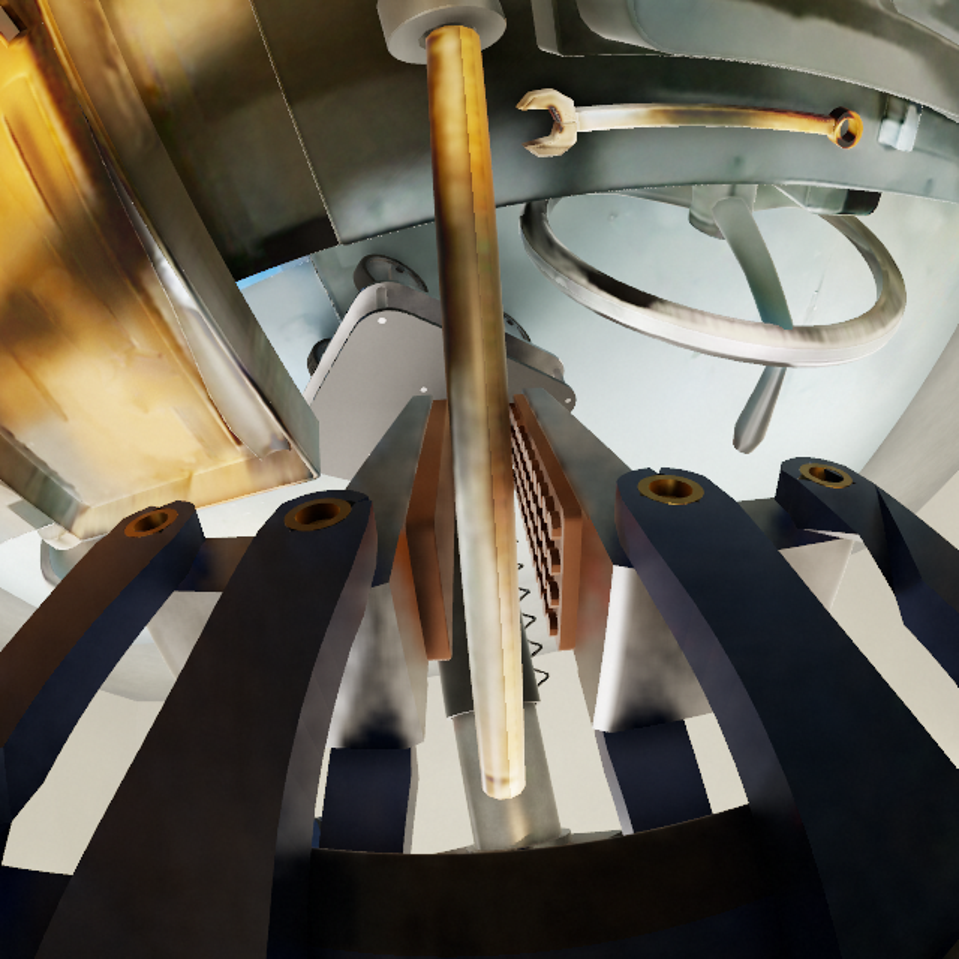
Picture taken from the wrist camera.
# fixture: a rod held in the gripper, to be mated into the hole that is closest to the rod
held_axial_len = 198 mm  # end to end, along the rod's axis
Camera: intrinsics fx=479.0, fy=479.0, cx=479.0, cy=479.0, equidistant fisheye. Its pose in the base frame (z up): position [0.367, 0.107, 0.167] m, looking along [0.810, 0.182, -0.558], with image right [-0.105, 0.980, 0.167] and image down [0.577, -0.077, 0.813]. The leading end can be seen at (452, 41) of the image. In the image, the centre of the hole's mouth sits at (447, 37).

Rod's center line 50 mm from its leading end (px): (465, 219)
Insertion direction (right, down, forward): [-0.23, -0.90, -0.37]
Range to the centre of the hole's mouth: 13.6 cm
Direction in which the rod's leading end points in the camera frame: [-0.07, -0.97, -0.22]
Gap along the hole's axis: 4.1 mm
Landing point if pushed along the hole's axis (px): (448, 28)
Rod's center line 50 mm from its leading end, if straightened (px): (502, 223)
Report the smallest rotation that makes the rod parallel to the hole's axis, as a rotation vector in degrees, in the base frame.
[-8, 8, 8]
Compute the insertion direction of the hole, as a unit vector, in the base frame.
[-0.80, -0.22, -0.56]
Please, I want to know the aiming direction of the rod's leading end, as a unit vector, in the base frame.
[-0.73, -0.03, -0.68]
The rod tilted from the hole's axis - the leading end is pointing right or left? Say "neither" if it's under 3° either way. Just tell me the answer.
Right
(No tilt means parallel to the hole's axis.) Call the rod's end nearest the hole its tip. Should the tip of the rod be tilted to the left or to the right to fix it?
The tip should be tilted to the left.
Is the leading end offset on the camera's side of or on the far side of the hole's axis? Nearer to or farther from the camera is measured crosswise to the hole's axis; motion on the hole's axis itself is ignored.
Camera's side
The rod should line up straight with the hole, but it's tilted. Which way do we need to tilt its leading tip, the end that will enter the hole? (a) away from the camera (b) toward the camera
b
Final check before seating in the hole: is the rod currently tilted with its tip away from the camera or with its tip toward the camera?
It is tilted with its tip 11° away from the camera.
